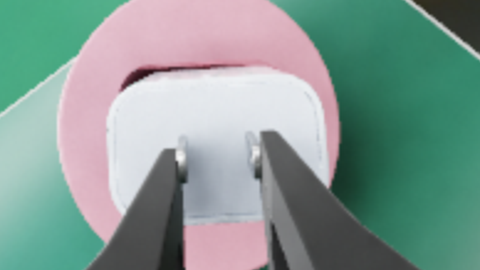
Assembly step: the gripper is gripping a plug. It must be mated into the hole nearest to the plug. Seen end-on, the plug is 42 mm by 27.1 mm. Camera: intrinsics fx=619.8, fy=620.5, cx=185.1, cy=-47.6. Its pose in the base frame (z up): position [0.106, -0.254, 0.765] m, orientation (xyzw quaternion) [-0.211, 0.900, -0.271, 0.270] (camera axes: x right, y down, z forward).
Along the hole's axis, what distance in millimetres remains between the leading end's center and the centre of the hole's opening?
Hard to tell from nearly end-on: probably 0 to 12 mm. A look from the side would settle it.
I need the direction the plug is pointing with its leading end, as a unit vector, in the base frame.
[0.54, -0.27, -0.80]
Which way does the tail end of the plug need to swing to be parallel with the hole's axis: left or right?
Right
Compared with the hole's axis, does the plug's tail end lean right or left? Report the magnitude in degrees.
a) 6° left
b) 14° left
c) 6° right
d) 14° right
b
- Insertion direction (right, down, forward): [-0.22, 0.25, 0.94]
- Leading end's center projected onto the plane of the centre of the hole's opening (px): (206, 121)
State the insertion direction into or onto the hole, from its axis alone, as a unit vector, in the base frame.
[0.68, -0.05, -0.74]
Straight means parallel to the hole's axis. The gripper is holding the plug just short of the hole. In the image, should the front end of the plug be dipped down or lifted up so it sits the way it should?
down
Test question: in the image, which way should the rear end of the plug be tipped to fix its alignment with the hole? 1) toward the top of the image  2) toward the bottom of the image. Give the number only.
1
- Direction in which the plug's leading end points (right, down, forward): [0.03, 0.14, 0.99]
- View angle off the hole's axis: 15°
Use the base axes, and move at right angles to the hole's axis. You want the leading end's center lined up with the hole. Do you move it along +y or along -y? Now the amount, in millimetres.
0 mm
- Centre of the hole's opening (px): (206, 122)
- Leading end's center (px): (213, 122)
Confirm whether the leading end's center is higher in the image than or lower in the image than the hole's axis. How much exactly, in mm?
0 mm
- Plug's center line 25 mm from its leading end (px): (215, 136)
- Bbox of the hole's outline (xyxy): [115, 56, 295, 196]
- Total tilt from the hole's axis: 16°
